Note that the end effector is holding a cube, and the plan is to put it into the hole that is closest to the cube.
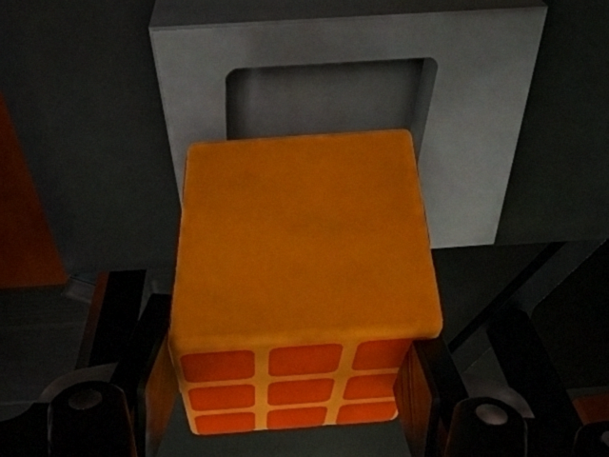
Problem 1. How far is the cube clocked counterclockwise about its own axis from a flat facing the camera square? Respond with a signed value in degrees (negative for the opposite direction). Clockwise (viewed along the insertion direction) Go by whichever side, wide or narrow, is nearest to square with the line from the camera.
-0.7

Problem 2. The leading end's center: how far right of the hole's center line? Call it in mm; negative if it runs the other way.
-11

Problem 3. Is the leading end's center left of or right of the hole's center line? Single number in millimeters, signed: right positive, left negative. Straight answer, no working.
-11

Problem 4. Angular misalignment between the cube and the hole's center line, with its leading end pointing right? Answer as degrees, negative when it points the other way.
3.2

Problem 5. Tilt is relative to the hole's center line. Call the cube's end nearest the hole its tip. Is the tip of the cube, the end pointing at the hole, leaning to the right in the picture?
Yes

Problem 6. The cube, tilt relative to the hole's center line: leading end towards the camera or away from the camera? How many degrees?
towards, 14.4 degrees

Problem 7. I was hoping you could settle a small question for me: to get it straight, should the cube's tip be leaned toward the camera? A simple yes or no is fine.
No

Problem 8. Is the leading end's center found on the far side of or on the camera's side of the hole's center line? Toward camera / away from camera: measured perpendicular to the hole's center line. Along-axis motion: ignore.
far side
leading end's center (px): (294, 199)
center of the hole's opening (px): (324, 152)
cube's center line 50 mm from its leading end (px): (307, 363)
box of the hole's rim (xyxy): [210, 56, 437, 233]
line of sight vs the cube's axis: 51.3 degrees
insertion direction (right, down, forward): [-0.09, -0.63, 0.77]
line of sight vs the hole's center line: 33.0 degrees
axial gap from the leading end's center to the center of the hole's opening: 15 mm
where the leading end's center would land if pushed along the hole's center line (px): (291, 171)
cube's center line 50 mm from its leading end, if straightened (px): (312, 333)
